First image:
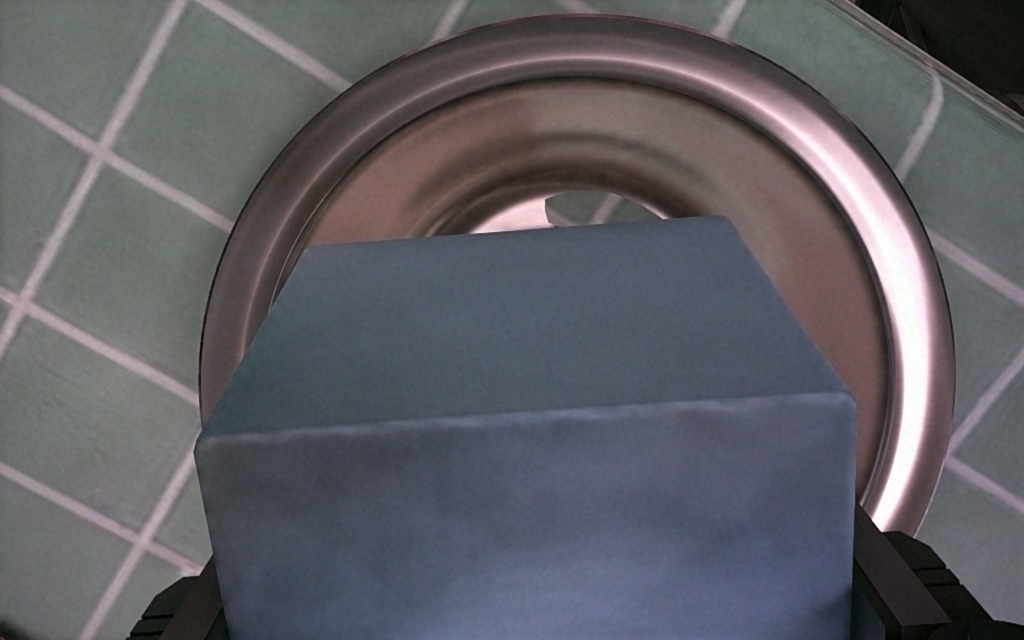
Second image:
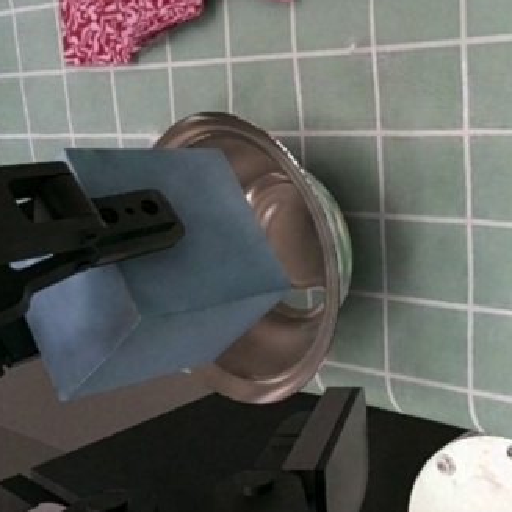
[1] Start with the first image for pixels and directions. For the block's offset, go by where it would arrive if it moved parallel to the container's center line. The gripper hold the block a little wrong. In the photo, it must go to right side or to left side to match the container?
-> Right side
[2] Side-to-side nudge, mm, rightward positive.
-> 8 mm
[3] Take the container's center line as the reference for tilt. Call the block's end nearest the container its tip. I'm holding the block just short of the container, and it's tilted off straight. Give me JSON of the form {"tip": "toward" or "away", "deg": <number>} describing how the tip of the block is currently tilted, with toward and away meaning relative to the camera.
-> {"tip": "toward", "deg": 5}
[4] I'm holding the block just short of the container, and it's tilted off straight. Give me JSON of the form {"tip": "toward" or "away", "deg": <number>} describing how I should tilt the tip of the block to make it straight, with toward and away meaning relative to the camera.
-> {"tip": "away", "deg": 5}
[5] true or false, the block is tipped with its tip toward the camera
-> true
